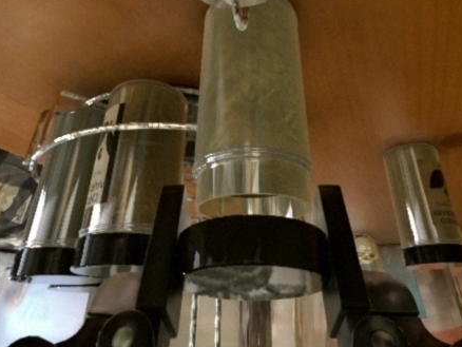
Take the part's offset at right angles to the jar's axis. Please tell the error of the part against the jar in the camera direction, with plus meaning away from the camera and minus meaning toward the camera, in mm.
-10 mm
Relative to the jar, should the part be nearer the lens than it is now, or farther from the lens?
Farther
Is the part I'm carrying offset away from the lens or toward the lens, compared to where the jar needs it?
It's offset toward the lens.
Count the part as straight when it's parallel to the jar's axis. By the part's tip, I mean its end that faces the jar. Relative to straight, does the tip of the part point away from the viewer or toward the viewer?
away
